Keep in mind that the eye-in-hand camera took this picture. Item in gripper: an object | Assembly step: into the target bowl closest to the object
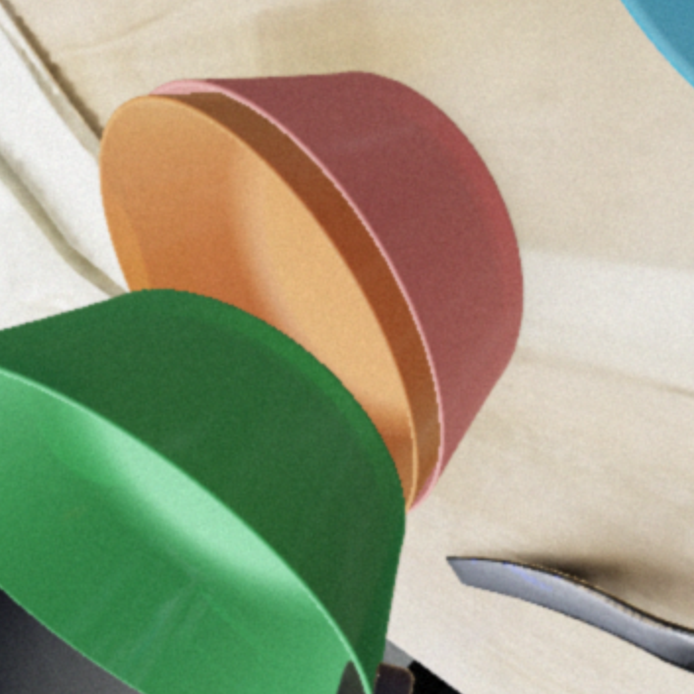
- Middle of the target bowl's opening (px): (246,358)
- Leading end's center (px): (237,464)
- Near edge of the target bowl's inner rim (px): (345,263)
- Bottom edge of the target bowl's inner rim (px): (367,531)
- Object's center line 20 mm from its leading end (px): (193,515)
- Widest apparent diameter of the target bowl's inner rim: 487 px
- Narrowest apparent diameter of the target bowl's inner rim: 200 px
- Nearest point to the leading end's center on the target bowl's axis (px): (188,398)
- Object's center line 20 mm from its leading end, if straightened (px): (176,509)
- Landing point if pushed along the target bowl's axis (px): (291,422)

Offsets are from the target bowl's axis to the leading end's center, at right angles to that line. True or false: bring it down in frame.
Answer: False

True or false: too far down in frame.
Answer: True

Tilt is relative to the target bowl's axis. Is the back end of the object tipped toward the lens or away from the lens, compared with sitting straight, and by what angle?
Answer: Toward the lens, 18°

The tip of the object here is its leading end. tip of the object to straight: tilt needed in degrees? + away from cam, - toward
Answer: -18°

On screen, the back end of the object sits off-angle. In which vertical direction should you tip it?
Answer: Up

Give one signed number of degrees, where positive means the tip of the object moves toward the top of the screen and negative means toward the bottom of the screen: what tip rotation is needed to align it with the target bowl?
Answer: -9
